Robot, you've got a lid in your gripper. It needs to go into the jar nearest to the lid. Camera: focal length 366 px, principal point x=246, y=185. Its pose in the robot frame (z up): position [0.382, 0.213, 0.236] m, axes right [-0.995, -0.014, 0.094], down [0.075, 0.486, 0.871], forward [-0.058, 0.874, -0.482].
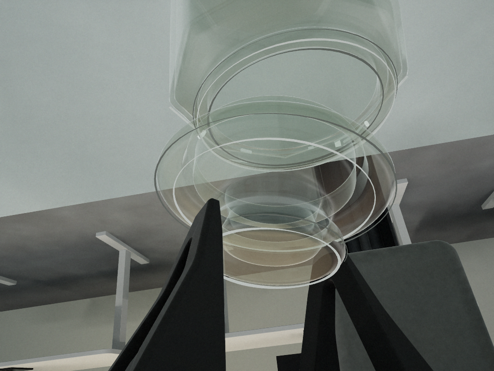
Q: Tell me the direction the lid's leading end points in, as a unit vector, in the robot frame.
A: [-0.17, 0.11, -0.98]
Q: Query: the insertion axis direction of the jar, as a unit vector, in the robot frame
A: [0.00, 0.00, -1.00]
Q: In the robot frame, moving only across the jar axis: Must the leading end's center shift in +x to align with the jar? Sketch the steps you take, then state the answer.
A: Move right ≈ 12.5 mm, along [-0.98, -0.20, 0.00]
Move away from the camera ≈ 1.7 mm, along [-0.20, 0.98, 0.00]
x: 12.5 × -0.98 + 1.7 × -0.2 = -12.6 mm
Answer: no
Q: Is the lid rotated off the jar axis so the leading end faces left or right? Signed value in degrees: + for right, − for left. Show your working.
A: Leading end at x=274, y=161
30 mm back along its center line: x=271, y=219
If it were straight, that would be at x=283, y=222
The difference has a component of 10.9 px left
At about 2.49 px/mm, that's 10.9 / 2.49 = 4.4 mm
Its rear end leans asin(4.4 / 30) = 8° that way, so its leading end points right
Answer: 8
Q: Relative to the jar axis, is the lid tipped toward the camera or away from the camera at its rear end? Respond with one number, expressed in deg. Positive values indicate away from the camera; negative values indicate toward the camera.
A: -9
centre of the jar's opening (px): x=294, y=118
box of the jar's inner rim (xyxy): [208, 49, 382, 165]
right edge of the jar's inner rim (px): x=383, y=101
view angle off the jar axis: 52°
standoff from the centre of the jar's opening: 22.3 mm
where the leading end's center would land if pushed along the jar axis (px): x=267, y=121
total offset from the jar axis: 12.6 mm
